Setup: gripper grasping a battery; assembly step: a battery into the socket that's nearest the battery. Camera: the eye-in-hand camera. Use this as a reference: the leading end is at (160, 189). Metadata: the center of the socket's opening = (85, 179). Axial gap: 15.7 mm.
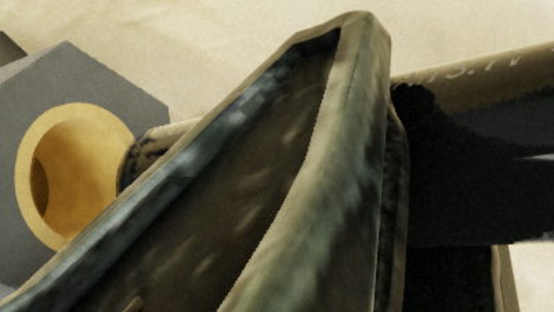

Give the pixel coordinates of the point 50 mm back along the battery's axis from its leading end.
(480, 155)
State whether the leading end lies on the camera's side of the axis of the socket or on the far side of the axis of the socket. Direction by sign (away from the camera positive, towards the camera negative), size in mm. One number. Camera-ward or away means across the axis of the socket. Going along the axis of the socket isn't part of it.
2.4
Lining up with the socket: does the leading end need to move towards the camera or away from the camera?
towards
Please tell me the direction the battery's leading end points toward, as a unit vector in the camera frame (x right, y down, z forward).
[-0.66, 0.12, 0.74]
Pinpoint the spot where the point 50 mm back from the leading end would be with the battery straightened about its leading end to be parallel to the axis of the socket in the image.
(482, 150)
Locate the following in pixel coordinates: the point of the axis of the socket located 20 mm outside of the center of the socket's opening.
(163, 166)
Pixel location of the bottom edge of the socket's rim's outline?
(93, 241)
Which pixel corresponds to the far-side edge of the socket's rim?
(134, 172)
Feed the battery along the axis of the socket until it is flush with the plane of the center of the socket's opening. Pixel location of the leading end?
(99, 196)
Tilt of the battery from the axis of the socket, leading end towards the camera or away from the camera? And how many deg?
away, 1 deg
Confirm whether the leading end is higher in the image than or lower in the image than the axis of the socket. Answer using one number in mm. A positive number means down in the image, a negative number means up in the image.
3.2
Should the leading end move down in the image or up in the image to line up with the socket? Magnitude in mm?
up, 3.2 mm
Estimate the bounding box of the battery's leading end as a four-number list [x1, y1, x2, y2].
[109, 128, 206, 251]
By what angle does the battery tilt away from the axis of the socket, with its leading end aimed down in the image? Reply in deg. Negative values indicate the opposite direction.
-1
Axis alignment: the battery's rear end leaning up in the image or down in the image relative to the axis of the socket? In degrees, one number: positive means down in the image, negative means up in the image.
1
